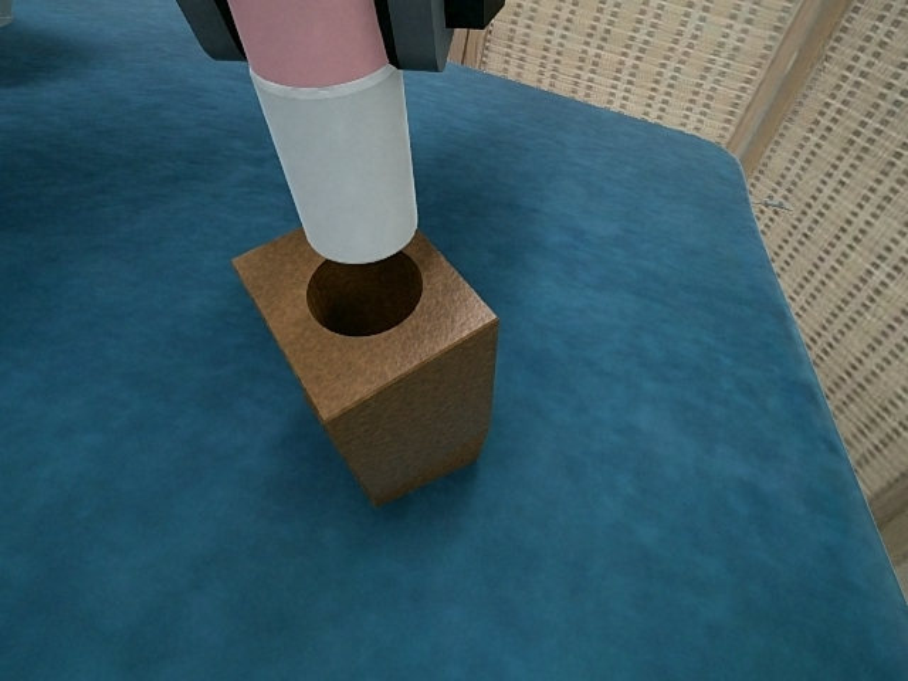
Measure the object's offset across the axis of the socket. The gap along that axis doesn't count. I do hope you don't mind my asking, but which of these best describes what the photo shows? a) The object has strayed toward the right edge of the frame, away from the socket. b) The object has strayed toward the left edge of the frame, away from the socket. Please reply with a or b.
a

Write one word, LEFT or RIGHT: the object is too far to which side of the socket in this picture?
RIGHT

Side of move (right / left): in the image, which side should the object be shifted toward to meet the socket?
Left

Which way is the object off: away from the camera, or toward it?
away

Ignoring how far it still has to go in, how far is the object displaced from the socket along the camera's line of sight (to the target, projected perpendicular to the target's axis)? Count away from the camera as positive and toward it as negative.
+2 mm

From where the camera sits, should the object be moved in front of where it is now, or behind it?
in front

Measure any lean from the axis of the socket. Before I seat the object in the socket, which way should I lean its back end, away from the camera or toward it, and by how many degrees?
Toward the camera, by 4 degrees.

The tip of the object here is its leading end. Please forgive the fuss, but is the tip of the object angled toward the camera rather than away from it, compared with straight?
Yes

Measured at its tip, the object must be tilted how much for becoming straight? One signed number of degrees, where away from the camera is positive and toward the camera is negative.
+4°

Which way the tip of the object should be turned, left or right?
It should be turned to the right.

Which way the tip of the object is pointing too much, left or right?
It points too much to the left.
